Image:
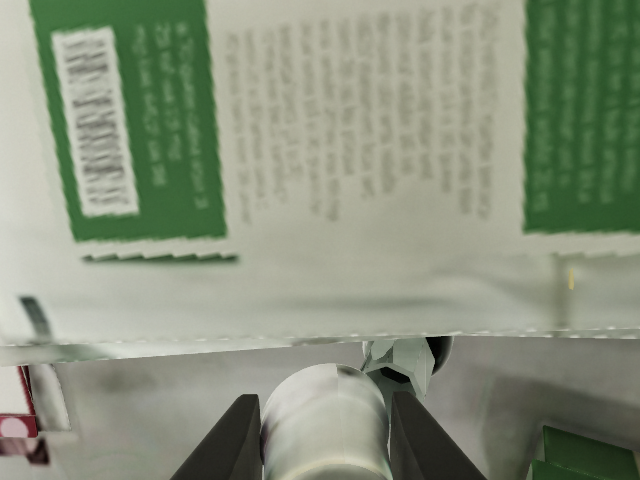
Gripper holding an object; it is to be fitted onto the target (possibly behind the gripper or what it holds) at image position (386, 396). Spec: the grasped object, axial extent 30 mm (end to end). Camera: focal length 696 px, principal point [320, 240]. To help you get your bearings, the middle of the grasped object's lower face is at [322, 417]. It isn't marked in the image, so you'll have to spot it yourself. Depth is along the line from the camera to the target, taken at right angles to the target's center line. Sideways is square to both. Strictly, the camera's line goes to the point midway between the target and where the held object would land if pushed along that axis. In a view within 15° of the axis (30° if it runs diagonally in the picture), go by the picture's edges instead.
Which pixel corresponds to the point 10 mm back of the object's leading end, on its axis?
[324, 447]
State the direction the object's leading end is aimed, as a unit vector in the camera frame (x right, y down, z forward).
[-0.03, -0.22, 0.97]
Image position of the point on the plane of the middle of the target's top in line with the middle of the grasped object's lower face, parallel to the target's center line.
[369, 336]
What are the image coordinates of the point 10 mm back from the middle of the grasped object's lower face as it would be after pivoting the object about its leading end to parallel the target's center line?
[306, 446]
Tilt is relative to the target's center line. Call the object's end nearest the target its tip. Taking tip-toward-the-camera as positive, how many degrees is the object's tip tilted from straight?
-7 degrees
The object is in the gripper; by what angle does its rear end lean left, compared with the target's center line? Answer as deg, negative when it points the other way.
-16
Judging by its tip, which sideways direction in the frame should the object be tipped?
Right
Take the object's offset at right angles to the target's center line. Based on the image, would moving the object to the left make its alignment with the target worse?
Yes
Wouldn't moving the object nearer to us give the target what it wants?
No
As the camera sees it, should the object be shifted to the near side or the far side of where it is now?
the far side
